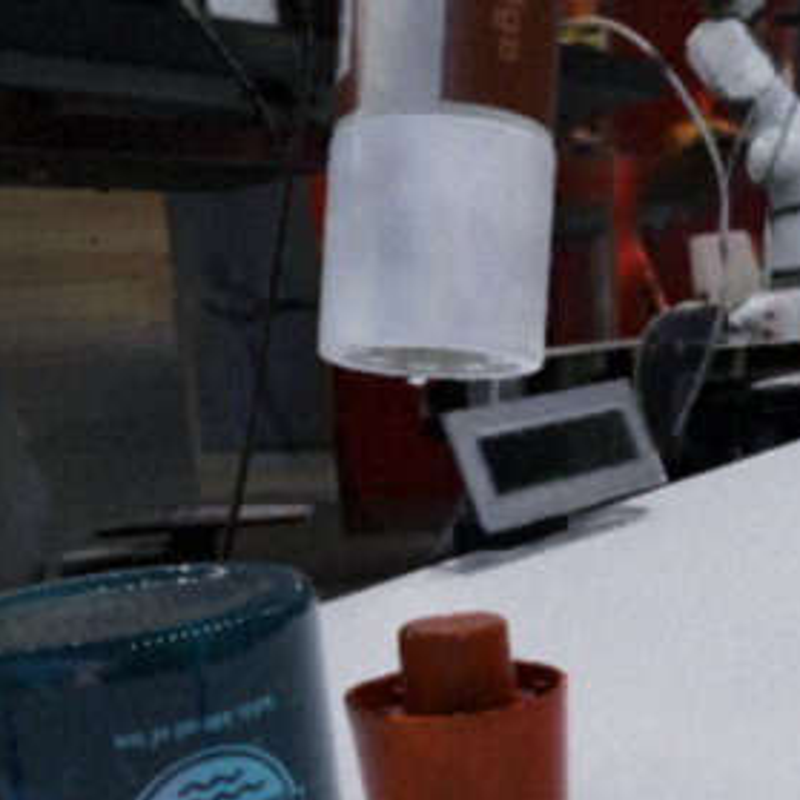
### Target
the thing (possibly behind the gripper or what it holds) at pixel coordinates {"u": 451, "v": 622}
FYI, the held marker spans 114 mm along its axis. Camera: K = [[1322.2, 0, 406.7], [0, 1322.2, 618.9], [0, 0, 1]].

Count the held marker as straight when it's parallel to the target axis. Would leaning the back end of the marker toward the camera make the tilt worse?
No
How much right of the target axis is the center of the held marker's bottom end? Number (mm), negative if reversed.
0.4
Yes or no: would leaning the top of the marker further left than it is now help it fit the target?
yes
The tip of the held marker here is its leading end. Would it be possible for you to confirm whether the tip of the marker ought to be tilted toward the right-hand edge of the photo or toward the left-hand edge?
It ought to be tilted toward the right-hand edge.
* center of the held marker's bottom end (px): [430, 363]
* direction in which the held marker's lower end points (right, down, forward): [-0.06, 1.00, 0.04]
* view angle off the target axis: 78 degrees
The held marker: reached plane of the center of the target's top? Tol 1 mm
no
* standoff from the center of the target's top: 21.0 mm
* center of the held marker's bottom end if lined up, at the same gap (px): [425, 363]
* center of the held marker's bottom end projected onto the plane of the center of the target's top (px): [456, 621]
